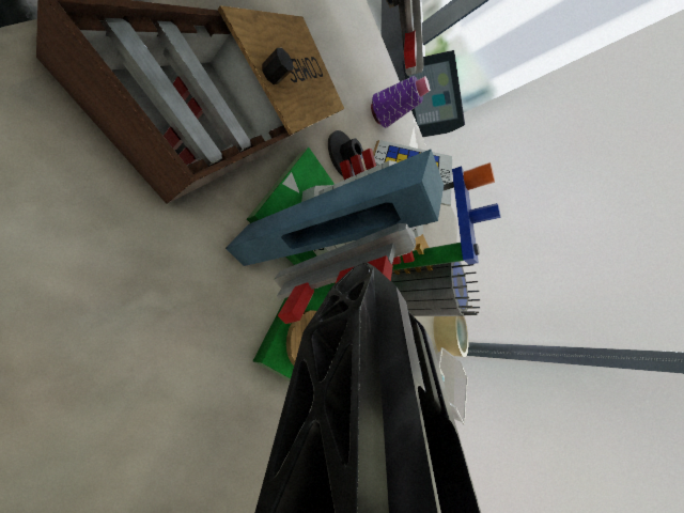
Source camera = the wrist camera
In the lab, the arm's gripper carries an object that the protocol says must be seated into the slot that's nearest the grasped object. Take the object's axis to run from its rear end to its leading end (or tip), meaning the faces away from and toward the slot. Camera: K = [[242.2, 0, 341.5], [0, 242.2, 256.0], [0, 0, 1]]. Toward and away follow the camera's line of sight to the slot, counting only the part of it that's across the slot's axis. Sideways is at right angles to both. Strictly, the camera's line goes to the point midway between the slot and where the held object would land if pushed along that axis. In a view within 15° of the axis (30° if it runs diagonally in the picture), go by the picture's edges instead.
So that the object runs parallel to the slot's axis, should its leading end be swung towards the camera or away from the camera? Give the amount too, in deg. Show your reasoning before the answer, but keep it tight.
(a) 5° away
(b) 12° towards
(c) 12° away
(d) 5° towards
Leading end at (336,259)
30 mm back along its center line: (317,300)
If it were straight, that would be at (312,306)
The difference has a component of 6.3 px towards the camera
At about 1.05 px/mm, that's 6.3 / 1.05 = 6.0 mm
Its rear end leans asin(6.0 / 30) = 12° that way, so its leading end points away from the camera
Answer: b
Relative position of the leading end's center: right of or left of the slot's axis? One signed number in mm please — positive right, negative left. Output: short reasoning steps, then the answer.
Leading end at (336,259), slot at (331,229)
Gap along the axis ≈ 19.5 mm
Pushed straight in, it lands at (349,235)
Its miss has a component of 18.1 px right
Scale that way ≈ 1.73 px/mm
Offset = 18.1 / 1.73 = 10.5 mm
Answer: 10.5
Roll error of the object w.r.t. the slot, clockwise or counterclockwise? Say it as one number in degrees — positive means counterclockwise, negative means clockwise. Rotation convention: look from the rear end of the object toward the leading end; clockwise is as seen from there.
3
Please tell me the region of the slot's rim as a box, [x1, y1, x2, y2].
[279, 200, 401, 249]
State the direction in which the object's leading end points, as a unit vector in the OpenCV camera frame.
[0.25, -0.59, 0.77]
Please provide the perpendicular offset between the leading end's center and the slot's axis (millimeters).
10.9
